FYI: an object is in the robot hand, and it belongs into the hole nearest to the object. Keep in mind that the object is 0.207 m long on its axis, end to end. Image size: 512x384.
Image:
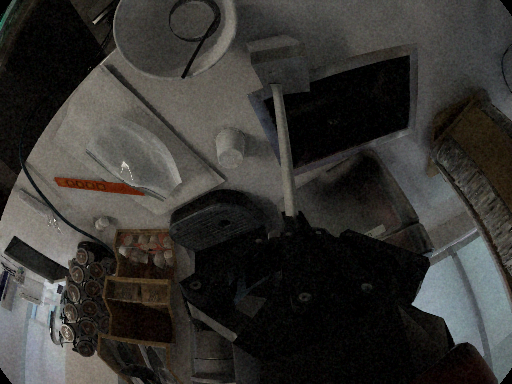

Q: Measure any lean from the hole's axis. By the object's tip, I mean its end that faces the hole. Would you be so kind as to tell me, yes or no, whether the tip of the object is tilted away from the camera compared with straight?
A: Yes
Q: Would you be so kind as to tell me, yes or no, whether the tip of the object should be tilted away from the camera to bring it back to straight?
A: No
